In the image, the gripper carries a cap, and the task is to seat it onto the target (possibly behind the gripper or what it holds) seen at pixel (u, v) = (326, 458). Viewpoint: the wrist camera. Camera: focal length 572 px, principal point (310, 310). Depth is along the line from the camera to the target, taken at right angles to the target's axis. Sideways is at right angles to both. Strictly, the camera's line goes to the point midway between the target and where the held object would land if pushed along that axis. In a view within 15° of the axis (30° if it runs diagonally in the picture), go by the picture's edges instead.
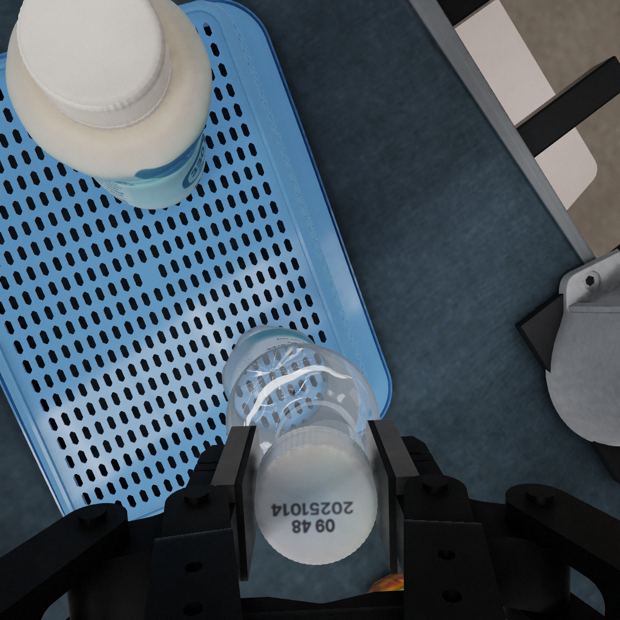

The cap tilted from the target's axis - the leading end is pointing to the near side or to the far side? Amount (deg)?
far side, 6 deg
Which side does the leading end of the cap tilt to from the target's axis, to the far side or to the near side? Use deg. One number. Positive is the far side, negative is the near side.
6
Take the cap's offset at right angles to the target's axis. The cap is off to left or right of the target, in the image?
Left
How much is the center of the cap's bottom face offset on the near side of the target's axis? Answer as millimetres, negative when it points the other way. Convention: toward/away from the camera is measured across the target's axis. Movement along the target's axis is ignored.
9.0
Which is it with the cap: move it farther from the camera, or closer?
Move it farther from the camera, 9.0 mm.
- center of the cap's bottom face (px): (315, 483)
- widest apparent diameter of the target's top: 79 px
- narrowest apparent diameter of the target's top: 74 px
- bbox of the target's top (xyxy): [288, 420, 364, 495]
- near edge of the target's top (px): (308, 425)
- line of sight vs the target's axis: 22 deg
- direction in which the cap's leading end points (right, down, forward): [0.00, -0.04, 1.00]
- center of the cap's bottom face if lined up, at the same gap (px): (352, 499)
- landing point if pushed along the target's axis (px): (295, 445)
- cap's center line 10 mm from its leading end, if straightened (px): (322, 499)
